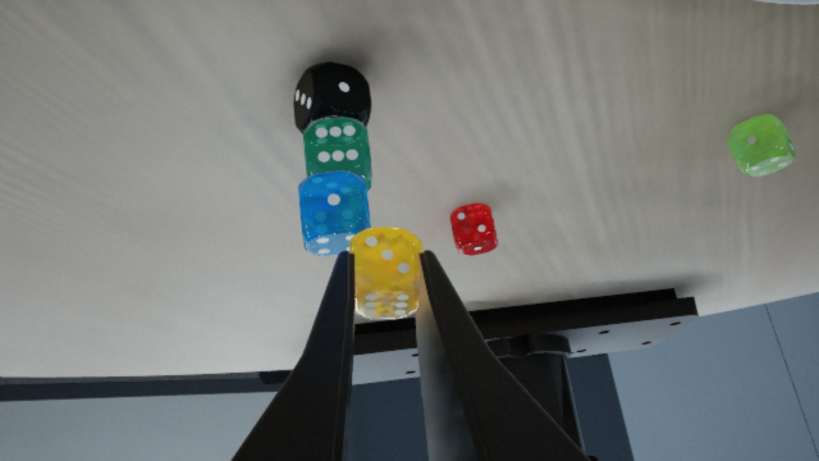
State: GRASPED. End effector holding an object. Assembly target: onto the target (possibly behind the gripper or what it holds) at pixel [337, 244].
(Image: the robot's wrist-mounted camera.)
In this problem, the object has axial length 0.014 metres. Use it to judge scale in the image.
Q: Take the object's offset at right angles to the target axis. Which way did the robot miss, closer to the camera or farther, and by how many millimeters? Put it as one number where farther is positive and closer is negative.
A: -3.1 mm
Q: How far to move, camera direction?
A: 3.1 mm away from the camera.
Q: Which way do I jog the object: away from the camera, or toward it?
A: away
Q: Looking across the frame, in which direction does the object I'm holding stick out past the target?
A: To the right.
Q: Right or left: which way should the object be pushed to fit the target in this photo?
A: It should be pushed to the left.
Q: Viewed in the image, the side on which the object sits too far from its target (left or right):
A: Right
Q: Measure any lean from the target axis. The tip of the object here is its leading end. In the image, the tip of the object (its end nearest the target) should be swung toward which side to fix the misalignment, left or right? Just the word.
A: left
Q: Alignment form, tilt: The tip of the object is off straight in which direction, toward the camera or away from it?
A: The tip is off straight by 11° away from the camera.
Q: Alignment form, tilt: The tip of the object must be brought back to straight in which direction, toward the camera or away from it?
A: The tip must be brought back 11° toward the camera.
